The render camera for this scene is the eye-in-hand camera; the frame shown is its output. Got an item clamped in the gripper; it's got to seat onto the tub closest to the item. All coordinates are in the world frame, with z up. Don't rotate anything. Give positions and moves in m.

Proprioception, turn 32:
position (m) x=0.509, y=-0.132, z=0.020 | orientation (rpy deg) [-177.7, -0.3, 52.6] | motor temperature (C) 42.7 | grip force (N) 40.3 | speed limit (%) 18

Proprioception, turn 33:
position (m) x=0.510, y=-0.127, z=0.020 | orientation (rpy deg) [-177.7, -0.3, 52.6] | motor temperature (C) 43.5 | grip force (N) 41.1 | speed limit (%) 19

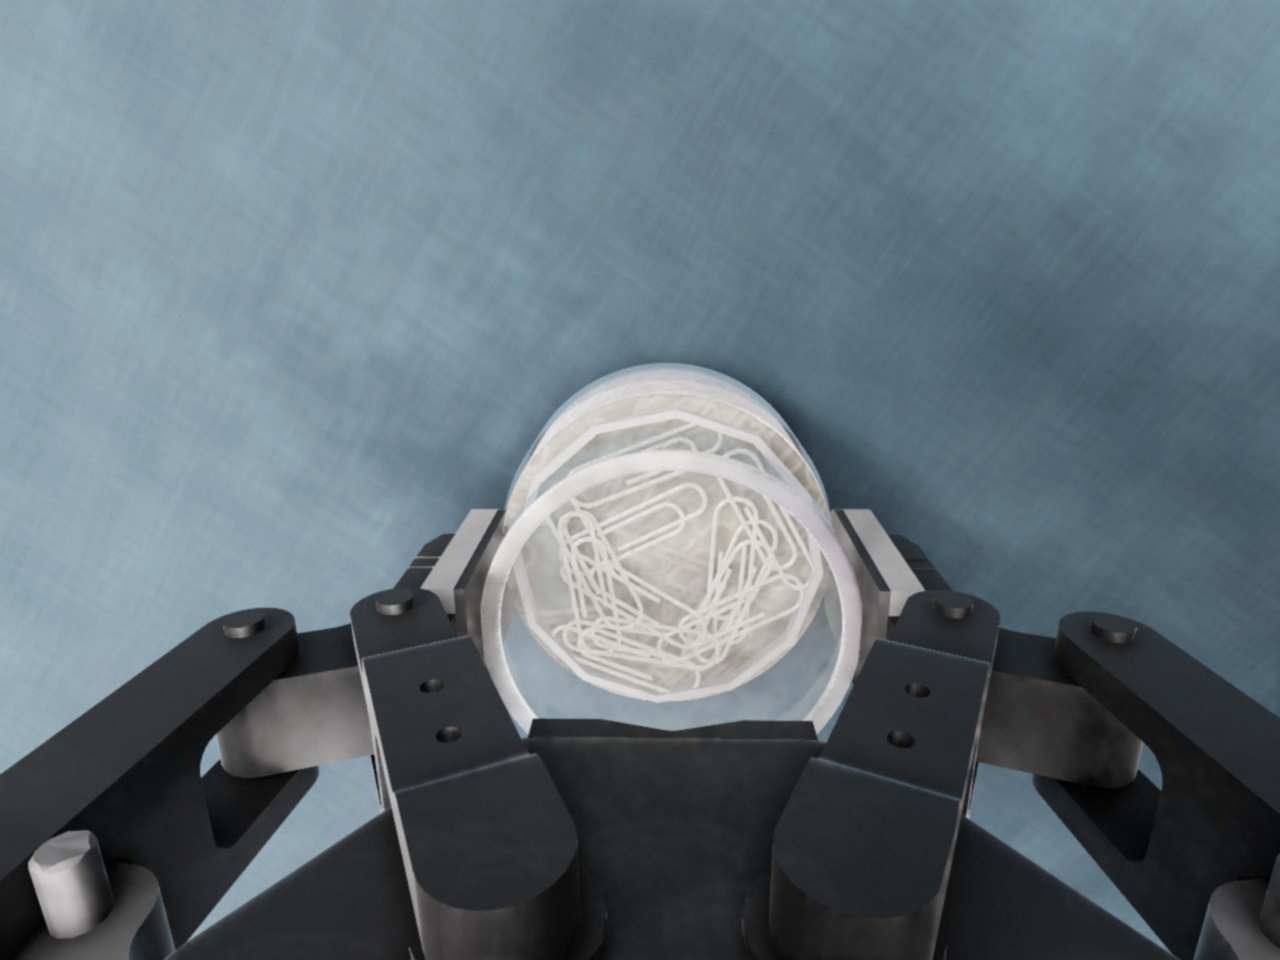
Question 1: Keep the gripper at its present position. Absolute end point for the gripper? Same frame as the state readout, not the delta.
x=0.510, y=-0.127, z=0.020

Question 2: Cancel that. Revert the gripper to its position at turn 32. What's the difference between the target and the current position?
x=-0.001, y=-0.005, z=0.000
